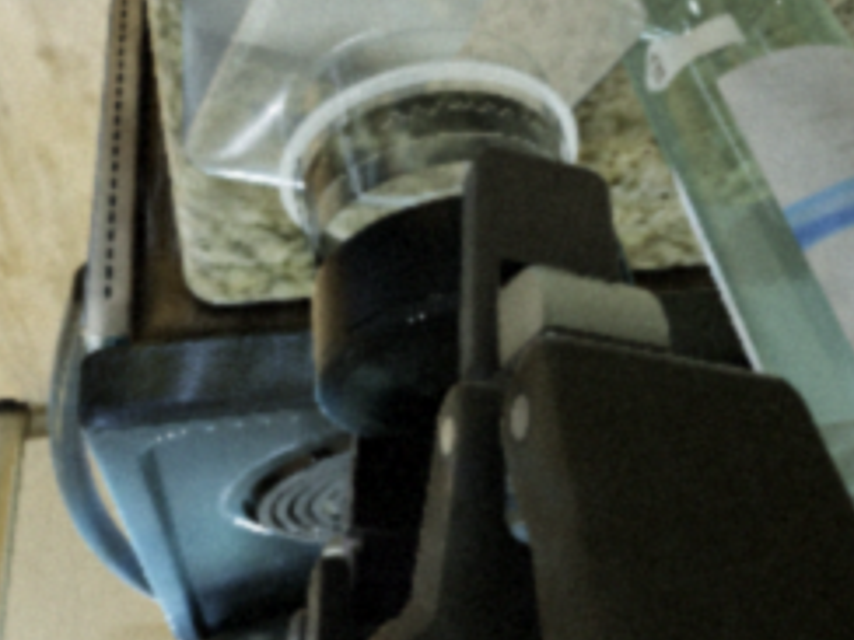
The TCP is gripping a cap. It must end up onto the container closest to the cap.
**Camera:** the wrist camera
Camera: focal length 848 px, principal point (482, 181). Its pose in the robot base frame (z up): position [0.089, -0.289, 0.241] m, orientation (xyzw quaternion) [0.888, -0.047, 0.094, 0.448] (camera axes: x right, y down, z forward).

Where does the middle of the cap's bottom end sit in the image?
(470, 282)
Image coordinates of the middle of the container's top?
(448, 244)
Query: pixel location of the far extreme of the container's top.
(464, 308)
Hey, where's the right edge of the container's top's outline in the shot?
(584, 213)
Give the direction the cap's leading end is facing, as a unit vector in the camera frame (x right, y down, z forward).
[-0.14, -0.79, 0.60]
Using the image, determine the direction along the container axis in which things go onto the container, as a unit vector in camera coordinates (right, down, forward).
[-0.21, -0.79, 0.58]
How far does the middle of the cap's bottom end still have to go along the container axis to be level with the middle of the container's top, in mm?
5 mm
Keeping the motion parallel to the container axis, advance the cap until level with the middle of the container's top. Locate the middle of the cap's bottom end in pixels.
(464, 257)
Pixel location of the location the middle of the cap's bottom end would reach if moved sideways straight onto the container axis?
(454, 270)
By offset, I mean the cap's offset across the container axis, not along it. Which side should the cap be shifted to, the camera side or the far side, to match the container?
The camera side, 6 mm.
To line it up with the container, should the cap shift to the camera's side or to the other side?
the camera's side
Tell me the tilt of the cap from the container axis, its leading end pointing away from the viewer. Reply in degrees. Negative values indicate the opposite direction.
1
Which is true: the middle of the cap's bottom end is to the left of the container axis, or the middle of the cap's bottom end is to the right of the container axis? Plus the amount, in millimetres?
right, 2 mm
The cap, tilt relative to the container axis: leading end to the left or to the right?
right
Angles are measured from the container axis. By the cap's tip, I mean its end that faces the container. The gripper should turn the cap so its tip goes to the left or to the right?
So the tip goes to the left.
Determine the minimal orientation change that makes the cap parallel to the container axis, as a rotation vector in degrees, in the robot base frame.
[1, 4, 0]
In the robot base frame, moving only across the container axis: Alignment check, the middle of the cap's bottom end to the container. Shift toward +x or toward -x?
-x
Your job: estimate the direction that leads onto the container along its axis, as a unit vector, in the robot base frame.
[0.00, 0.00, -1.00]
